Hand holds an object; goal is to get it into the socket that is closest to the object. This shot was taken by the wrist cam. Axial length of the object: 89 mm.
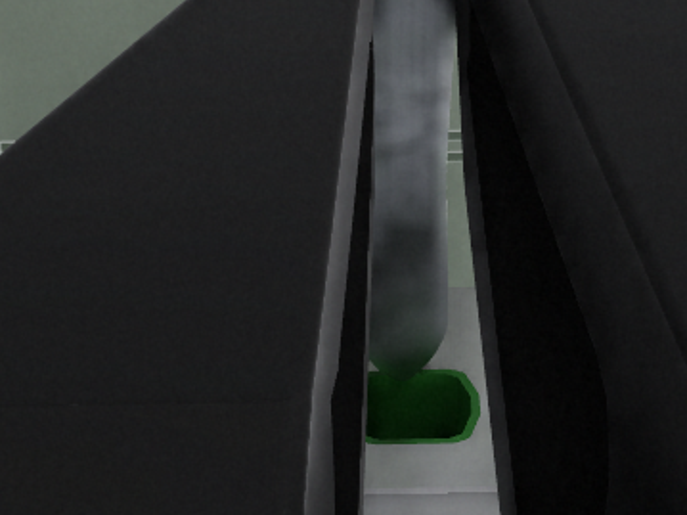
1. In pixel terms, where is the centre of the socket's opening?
(410, 406)

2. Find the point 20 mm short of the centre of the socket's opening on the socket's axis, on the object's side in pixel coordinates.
(411, 247)

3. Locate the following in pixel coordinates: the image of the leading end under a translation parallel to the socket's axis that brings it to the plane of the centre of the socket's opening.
(402, 382)

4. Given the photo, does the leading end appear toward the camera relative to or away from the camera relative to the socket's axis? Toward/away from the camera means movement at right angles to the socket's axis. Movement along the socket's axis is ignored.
Away

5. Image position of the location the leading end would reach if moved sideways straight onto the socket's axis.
(410, 396)

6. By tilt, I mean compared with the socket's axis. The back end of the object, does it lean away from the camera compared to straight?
No

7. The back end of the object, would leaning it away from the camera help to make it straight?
Yes

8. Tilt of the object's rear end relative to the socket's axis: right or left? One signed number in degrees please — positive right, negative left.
0

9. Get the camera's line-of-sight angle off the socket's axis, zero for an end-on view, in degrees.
38°

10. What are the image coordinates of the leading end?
(402, 373)

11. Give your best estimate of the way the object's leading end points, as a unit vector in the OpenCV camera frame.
[0.01, 0.76, 0.65]
